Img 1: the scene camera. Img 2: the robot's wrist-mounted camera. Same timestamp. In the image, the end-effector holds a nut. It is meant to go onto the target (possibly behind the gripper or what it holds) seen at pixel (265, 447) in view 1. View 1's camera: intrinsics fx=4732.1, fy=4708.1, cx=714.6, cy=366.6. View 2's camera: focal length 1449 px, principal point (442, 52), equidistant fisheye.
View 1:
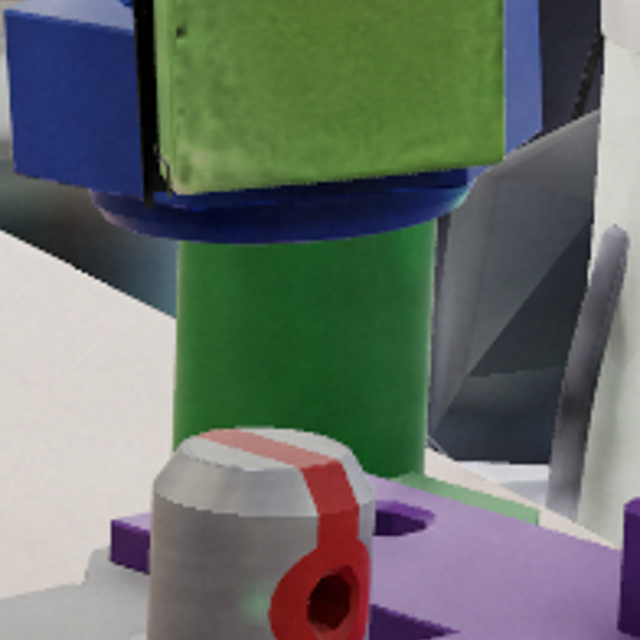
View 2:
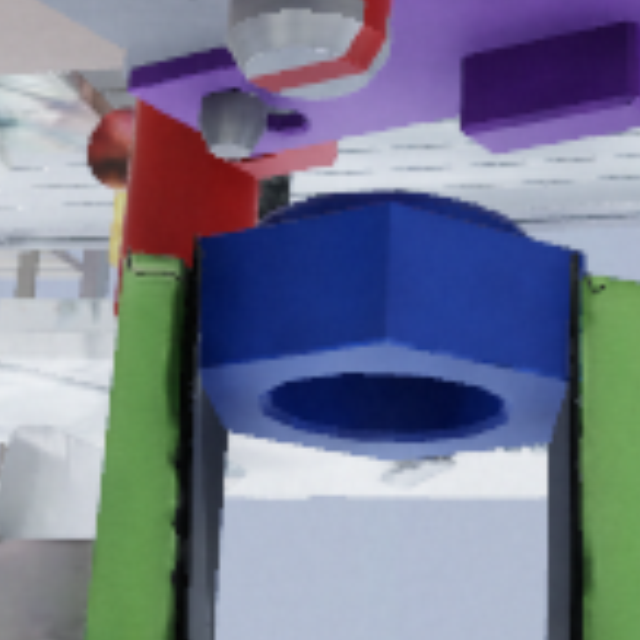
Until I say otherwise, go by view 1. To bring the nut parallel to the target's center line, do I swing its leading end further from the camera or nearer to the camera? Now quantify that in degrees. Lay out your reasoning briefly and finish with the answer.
If it were straight, the nut would be seen about 79° from end-on
It's seen about 78° from end-on
Its rear end leans 79 - 78 = 1° nearer to the camera, so its leading end points further from the camera
Final answer: 1° nearer
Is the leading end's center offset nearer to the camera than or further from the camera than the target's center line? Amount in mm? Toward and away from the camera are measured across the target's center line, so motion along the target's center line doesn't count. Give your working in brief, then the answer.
View 1: leading end at (284, 205), target at (265, 447)
View 2: leading end at (391, 246), target at (305, 75)
Let g be the gap along the axis, d the offset away from view 1's camera, and s the offset to the right in view 1
s ≈ 0.7 mm
In view 1 it looks 17.8 mm out along the axis: 0.97 g + 0.25 d = 17.8
In view 2 it looks 9.0 mm across the axis (right is positive): 0.99 d - 0.12 s = 9.0
Solving: g = 16.0 mm, d = 9.2 mm
Final answer: 9.2 mm further
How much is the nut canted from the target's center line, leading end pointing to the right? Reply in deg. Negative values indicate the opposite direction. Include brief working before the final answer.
Leading end at (284, 205)
10 mm back along its center line: (277, 70)
If it were straight, that would be at (290, 70)
The difference has a component of 12.1 px to the left
At about 13.89 px/mm, that's 12.1 / 13.89 = 0.9 mm
Its rear end leans asin(0.9 / 10) = 5° that way, so its leading end points to the right
Final answer: 5
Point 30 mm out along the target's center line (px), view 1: (281, 36)
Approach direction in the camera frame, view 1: [-0.06, 0.97, 0.23]
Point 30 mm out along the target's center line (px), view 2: (286, 383)
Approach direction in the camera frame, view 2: [0.03, -0.91, 0.42]
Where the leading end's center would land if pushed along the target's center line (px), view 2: (397, 89)
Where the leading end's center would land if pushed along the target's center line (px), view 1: (276, 416)
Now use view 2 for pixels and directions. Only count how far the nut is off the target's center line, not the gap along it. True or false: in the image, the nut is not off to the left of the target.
True
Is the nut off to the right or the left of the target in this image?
The right
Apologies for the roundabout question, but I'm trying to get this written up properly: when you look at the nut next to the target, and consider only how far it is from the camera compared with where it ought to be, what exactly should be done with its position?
Move it closer to the camera
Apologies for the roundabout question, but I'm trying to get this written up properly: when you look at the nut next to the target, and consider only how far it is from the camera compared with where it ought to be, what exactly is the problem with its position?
It's too far from the camera
